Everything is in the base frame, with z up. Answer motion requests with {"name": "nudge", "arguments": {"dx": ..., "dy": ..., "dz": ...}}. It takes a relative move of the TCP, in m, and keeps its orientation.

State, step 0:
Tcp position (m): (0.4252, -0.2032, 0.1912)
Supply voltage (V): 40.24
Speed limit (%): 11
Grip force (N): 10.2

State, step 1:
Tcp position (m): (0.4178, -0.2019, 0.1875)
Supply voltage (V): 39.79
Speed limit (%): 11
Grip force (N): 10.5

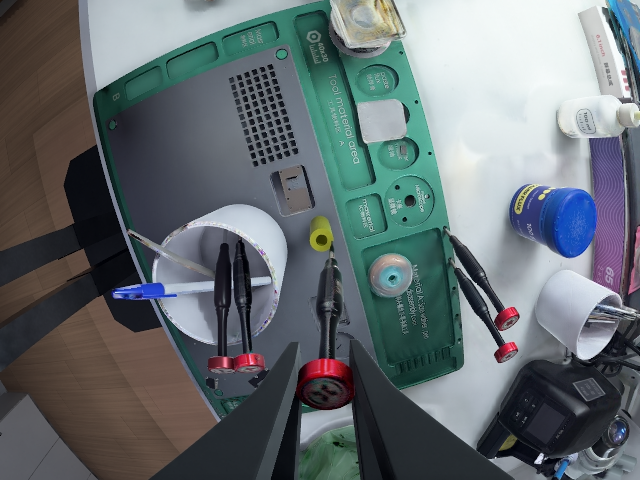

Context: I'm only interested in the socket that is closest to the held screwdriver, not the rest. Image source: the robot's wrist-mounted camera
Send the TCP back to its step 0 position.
{"name": "nudge", "arguments": {"dx": 0.0074, "dy": -0.0013, "dz": 0.0037}}
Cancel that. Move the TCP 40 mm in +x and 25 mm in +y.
{"name": "nudge", "arguments": {"dx": 0.0400, "dy": 0.0250, "dz": 0.0000}}
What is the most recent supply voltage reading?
39.79 V
